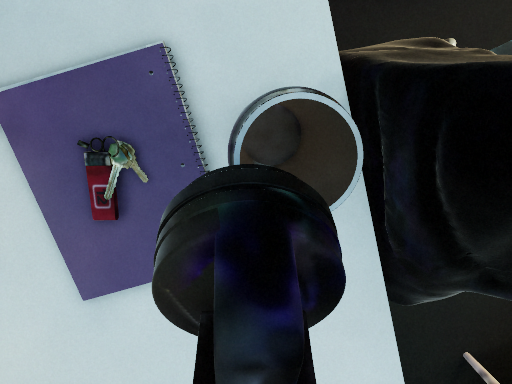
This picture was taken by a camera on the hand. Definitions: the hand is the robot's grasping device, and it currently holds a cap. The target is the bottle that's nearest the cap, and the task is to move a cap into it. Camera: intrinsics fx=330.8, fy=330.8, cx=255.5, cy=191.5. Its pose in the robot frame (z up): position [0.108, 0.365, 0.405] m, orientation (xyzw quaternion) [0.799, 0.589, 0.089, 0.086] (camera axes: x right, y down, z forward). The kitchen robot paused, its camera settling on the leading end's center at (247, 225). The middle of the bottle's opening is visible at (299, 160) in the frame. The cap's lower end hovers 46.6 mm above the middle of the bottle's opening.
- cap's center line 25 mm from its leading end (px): (249, 268)
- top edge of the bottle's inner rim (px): (301, 97)
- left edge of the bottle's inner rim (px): (239, 160)
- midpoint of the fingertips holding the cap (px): (251, 322)
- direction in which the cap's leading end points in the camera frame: [-0.05, -0.63, 0.77]
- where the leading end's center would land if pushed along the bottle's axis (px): (245, 199)
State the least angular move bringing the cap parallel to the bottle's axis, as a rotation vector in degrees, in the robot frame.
[-6, -24, 0]
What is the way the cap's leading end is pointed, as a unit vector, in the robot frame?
[-0.41, 0.11, -0.91]
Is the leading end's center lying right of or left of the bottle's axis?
left
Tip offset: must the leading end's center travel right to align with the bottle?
yes
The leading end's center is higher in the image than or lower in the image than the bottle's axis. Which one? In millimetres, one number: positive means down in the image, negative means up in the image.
24
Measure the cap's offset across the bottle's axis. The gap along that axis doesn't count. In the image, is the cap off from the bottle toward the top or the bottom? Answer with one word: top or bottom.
bottom
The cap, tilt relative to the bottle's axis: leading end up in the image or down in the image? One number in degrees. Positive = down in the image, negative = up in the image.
-25
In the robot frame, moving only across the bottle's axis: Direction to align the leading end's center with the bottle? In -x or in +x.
-x
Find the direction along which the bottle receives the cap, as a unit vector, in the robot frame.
[0.00, 0.00, -1.00]
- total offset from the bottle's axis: 39 mm
